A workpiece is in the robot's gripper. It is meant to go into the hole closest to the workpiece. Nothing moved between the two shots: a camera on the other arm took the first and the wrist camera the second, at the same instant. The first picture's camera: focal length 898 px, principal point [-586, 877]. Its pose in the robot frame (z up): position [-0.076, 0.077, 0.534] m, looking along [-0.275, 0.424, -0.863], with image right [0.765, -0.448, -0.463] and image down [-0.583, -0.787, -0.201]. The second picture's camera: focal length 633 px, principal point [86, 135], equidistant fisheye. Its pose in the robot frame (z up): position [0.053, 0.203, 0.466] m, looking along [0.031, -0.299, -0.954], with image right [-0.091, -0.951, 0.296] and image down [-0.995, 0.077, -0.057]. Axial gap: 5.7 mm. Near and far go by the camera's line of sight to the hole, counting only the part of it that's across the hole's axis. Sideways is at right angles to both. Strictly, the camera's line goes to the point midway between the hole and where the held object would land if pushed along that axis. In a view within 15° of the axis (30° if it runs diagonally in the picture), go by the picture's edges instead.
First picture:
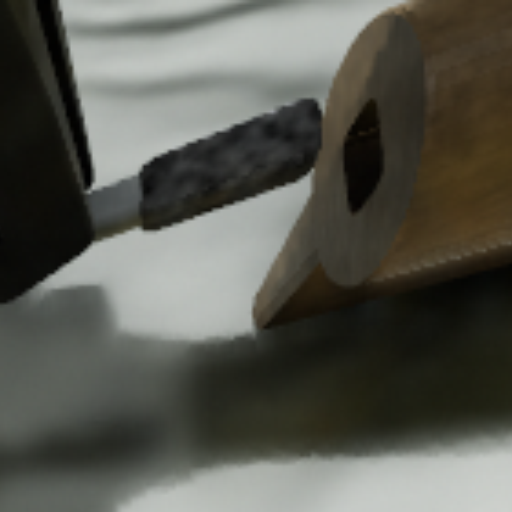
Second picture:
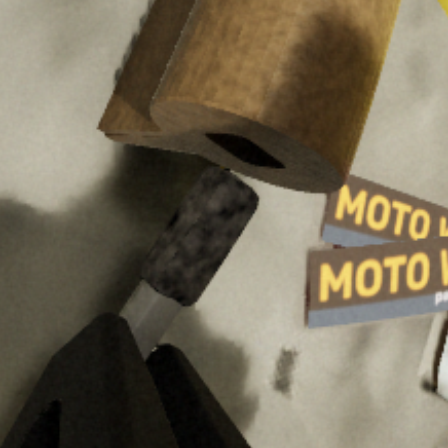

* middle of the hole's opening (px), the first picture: [362, 158]
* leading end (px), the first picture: [319, 133]
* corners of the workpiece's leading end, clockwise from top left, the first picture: [323, 87], [324, 150], [315, 178], [314, 117]
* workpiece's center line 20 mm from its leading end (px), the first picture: [137, 201]
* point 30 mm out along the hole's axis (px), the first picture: [102, 244]
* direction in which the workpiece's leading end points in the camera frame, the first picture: [0.79, -0.02, -0.61]
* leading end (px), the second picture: [236, 178]
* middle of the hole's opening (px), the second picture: [245, 150]
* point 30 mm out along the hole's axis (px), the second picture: [168, 330]
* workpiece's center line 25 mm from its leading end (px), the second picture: [142, 322]
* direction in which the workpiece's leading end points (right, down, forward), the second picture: [0.55, -0.84, 0.05]
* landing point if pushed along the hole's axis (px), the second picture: [250, 143]
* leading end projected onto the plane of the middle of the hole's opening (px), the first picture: [374, 114]
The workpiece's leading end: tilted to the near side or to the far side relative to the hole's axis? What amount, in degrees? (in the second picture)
near side, 5 degrees
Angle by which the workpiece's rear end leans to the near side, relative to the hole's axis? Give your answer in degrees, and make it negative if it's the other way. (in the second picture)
-5
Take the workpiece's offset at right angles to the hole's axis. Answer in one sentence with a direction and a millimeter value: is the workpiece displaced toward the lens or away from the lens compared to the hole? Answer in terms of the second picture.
It is displaced 5.3 mm toward the lens.
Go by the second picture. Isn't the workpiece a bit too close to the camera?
Yes
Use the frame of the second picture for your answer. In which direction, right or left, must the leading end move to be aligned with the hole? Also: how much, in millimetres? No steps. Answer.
left, 0.4 mm
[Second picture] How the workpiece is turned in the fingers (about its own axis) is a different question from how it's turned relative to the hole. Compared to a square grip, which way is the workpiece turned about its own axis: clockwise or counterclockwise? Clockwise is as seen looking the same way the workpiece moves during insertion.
clockwise
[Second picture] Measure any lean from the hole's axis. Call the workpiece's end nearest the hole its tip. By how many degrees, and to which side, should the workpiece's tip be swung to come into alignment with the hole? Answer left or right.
10 degrees, left
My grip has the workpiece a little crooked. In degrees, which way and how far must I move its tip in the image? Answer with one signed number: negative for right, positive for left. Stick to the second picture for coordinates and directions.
10°
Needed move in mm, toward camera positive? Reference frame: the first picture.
-2.2 mm
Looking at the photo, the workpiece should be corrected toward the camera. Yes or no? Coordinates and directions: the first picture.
No
